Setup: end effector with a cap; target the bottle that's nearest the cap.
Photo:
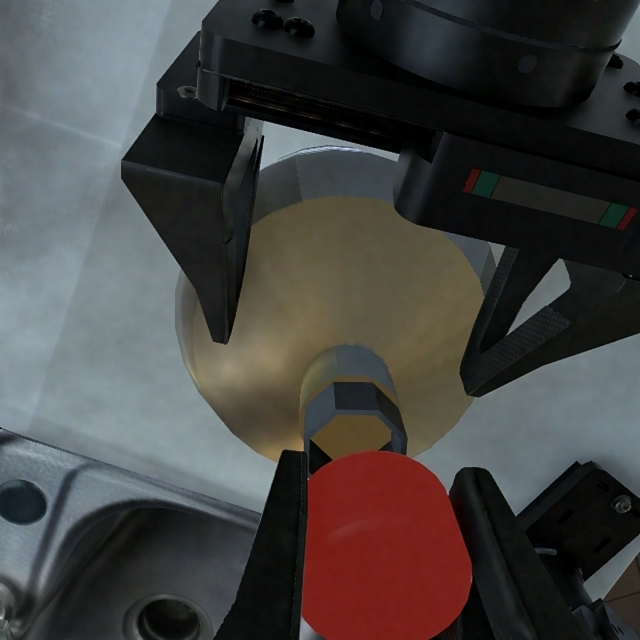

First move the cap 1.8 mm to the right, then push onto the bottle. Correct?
No. That move goes the wrong way. Swing the cap's rear end 4 degrees nearer to the camera, pivoting on its leading end. Shift the cap 1.8 mm to the left. Then push it straight on.
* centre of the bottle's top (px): (355, 456)
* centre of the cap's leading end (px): (370, 511)
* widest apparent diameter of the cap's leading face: 154 px
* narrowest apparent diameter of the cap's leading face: 123 px
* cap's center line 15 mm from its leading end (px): (379, 568)
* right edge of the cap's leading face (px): (447, 502)
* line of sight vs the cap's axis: 41 degrees
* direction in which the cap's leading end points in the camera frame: [-0.02, -0.37, 0.93]
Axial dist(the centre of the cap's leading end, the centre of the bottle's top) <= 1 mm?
no
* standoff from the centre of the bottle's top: 21.4 mm
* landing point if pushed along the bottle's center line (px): (362, 456)
